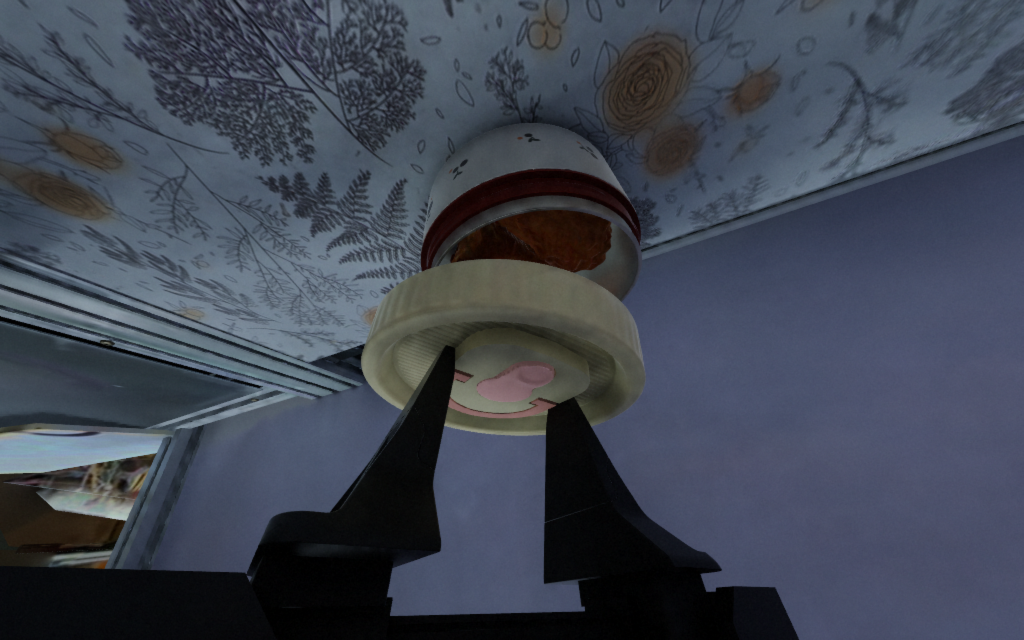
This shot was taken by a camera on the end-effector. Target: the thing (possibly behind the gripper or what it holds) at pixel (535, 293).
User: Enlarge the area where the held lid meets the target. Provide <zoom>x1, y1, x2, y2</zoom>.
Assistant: <zoom>170, 50, 760, 640</zoom>
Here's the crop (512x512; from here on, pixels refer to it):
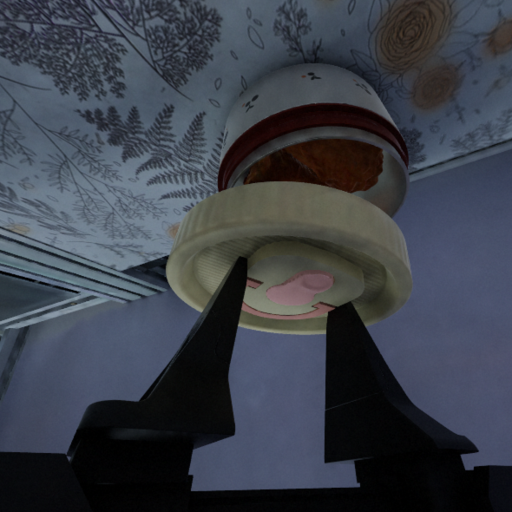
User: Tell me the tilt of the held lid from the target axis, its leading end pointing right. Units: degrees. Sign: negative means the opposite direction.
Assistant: 9
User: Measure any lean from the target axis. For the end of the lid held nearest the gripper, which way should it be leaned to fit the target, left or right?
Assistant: right
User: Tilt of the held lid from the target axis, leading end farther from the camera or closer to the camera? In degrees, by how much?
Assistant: 6° farther
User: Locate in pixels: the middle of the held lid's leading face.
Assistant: (291,263)
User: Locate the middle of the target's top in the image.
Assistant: (317,210)
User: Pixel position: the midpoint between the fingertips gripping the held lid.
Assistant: (288,279)
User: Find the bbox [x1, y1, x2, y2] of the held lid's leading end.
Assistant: [178, 180, 406, 306]
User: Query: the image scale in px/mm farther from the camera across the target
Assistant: 1.0
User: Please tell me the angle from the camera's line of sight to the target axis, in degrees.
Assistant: 54
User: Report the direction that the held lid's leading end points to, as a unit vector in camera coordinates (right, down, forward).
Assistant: [0.05, -0.80, 0.60]
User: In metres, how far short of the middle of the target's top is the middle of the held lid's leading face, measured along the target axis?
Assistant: 0.0332 m
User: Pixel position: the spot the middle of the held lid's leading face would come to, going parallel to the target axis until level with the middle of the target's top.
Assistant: (285,214)
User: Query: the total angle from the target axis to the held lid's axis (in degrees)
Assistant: 11
